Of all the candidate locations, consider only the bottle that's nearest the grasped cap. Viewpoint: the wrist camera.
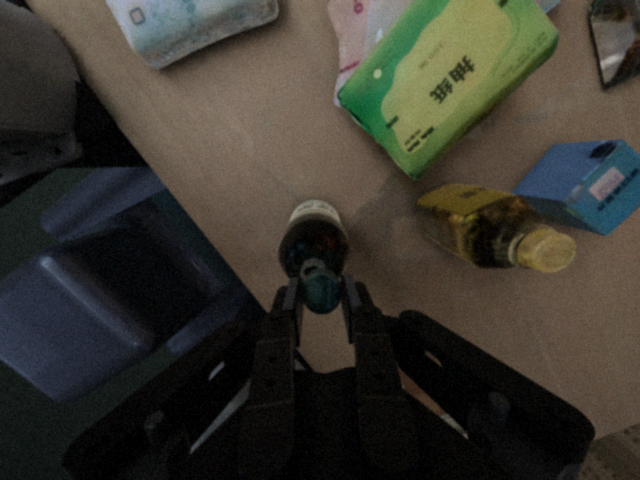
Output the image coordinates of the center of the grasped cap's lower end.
[321, 286]
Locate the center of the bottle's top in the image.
[313, 276]
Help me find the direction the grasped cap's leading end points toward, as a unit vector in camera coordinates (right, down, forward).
[0.01, -0.10, 0.99]
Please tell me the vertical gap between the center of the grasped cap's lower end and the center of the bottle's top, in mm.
22 mm
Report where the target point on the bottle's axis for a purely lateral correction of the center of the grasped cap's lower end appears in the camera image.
[313, 291]
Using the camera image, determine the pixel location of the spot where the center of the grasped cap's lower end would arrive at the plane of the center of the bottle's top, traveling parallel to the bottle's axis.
[320, 272]
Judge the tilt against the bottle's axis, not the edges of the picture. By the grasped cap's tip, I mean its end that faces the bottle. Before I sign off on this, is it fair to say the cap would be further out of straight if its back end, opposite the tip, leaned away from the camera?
No
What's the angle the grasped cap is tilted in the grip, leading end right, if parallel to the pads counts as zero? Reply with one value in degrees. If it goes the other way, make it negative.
+1.0
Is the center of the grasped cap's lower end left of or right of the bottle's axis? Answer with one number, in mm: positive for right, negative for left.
+5
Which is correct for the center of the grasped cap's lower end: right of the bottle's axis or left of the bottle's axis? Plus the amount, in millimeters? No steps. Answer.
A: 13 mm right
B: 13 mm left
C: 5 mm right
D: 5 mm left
C
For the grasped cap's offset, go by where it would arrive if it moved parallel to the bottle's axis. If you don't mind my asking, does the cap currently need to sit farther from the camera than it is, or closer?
farther
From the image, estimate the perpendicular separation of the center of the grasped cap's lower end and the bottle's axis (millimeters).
6 mm
